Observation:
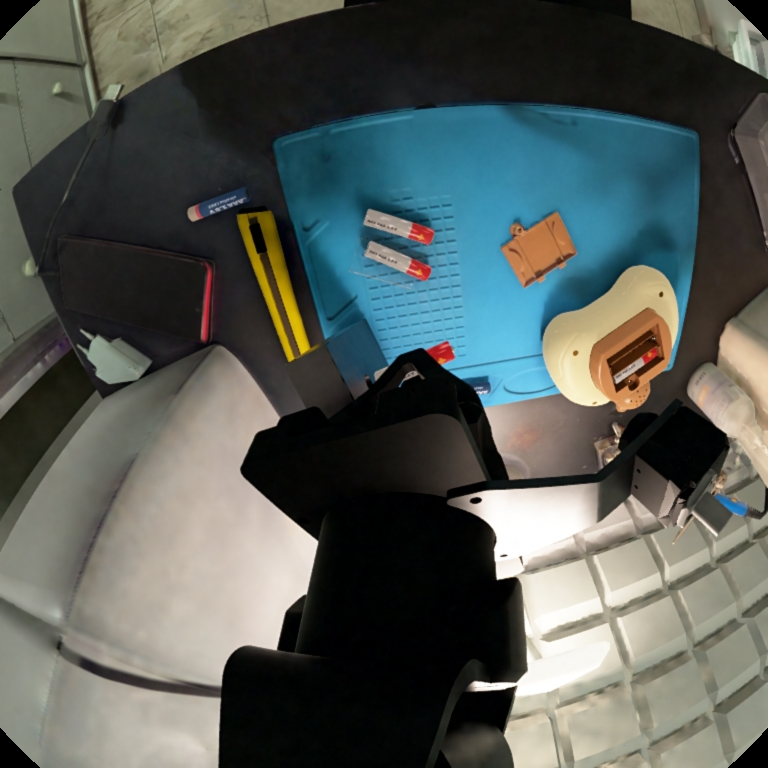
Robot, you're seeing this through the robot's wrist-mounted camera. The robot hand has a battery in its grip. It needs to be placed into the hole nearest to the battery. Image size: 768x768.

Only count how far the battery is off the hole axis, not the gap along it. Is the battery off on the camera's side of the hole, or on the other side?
the other side

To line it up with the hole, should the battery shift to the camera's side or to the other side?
the camera's side

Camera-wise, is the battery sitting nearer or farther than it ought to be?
farther
